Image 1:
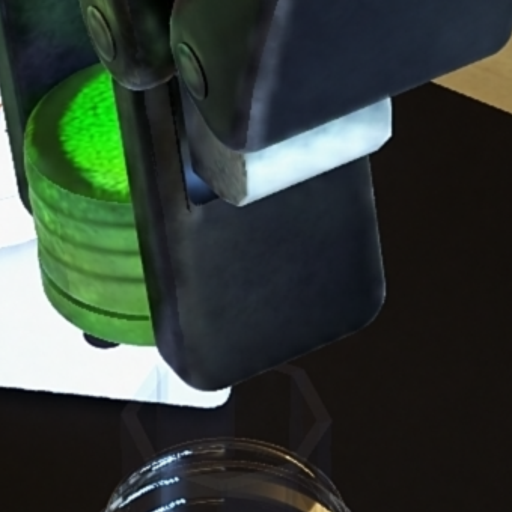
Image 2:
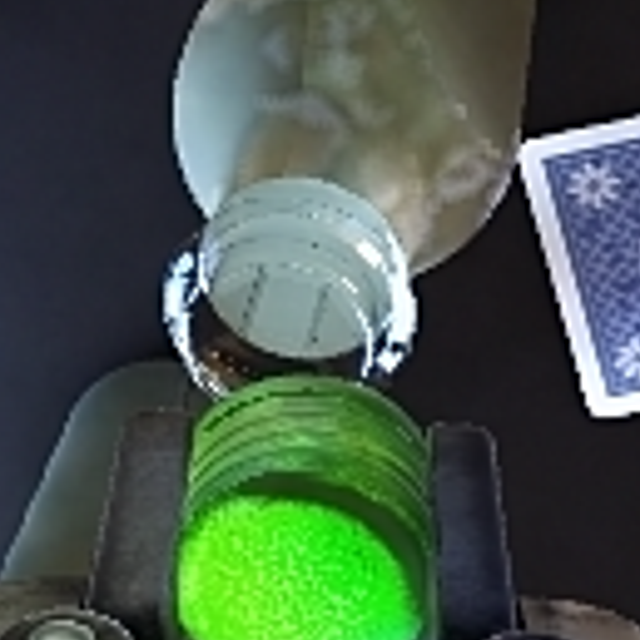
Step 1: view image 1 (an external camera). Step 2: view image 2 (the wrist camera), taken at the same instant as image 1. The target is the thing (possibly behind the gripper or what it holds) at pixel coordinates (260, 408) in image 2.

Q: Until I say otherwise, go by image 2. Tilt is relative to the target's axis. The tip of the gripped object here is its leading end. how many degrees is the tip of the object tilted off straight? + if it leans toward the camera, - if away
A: -4°
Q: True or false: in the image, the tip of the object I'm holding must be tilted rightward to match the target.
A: True
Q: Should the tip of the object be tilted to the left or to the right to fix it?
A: The tip should be tilted to the right.
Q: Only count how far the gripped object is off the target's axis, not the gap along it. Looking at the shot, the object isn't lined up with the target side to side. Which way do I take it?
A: Left
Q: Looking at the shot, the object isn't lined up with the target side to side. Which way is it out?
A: Right
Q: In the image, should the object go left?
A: Yes
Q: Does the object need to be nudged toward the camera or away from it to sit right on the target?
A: Away from it
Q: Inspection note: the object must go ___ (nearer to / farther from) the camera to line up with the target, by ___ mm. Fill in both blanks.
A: Farther from, 3.1 mm
